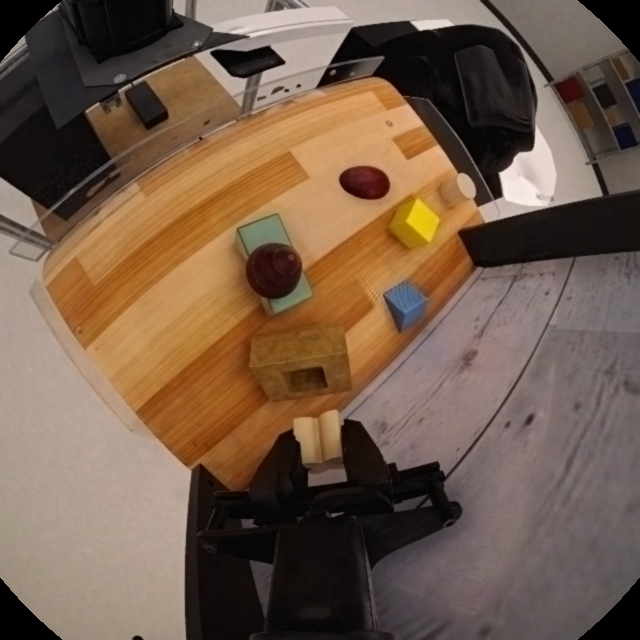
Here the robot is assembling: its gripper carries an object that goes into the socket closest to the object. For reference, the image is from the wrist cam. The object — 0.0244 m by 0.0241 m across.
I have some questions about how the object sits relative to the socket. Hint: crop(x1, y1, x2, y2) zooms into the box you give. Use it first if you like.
crop(250, 320, 440, 510)
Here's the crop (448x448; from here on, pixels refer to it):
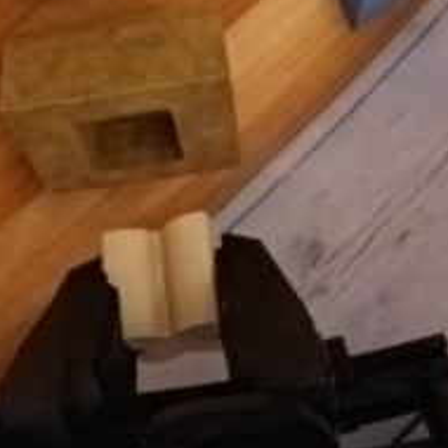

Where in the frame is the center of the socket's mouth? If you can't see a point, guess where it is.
[130, 142]

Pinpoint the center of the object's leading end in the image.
[167, 241]

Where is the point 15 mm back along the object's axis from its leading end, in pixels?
[174, 301]

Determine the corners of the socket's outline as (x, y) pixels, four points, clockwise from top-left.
[71, 123], [170, 108], [184, 159], [95, 172]

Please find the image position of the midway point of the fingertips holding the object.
[172, 281]

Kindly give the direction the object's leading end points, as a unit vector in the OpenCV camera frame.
[-0.10, -0.70, 0.71]

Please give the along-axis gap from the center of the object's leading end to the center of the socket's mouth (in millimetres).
31.2

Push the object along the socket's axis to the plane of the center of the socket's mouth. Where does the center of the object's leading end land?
[157, 132]

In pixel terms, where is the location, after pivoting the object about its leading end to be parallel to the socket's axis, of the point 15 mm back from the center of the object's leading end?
[173, 301]

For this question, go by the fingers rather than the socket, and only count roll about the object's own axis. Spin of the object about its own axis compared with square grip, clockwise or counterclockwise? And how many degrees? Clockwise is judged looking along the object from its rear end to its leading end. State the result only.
8.5 degrees counterclockwise

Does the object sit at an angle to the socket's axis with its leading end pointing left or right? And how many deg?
0.8 degrees left

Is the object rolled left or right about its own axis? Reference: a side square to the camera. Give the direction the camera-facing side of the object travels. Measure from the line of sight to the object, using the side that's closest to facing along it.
Left

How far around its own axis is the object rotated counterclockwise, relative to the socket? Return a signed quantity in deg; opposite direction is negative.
9.0

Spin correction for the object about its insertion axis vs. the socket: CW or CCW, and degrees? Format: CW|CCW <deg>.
CW 9.0

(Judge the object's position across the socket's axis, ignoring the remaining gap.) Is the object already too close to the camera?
Yes

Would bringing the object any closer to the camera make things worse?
Yes
